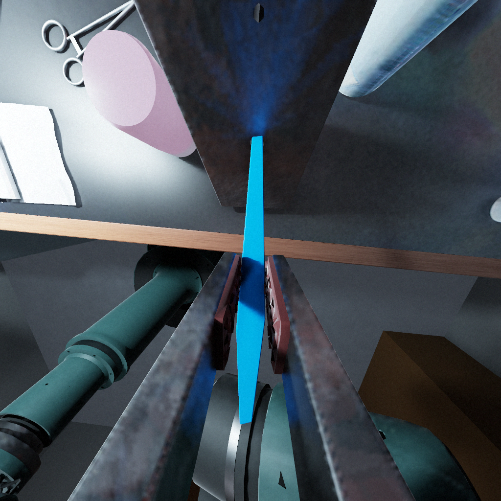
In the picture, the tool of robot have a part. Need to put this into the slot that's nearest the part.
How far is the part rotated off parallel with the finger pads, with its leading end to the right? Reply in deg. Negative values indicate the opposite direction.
-1

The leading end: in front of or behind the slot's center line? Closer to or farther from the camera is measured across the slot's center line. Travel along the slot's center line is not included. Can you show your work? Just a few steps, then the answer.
Leading end at x=257, y=137, slot at x=257, y=143
Gap along the axis ≈ 1.6 mm
Pushed straight in, it lands at x=257, y=134
Its miss has a component of 8.2 px toward the viewer
Scale that way ≈ 1.62 px/mm
Offset = 8.2 / 1.62 = 5.1 mm
=> In front

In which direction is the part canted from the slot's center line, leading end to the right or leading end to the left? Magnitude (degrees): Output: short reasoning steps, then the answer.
Leading end at x=257, y=137
50 mm back along its center line: x=254, y=224
If it were straight, that would be at x=252, y=221
The difference has a component of 2.6 px to the right
At about 2.02 px/mm, that's 2.6 / 2.02 = 1.3 mm
Its tail end leans asin(1.3 / 50) = 1° that way, so its leading end points to the left
=> Left, 1 degree

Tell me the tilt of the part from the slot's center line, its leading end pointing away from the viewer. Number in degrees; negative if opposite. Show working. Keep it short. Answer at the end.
Leading end at x=257, y=137
50 mm back along its center line: x=254, y=224
If it were straight, that would be at x=252, y=221
The difference has a component of 3.4 px away from the viewer
At about 0.79 px/mm, that's 3.4 / 0.79 = 4.3 mm
Its tail end leans asin(4.3 / 50) = 5° that way, so its leading end points toward the viewer
=> -5
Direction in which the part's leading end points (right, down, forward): [0.04, -0.99, 0.13]
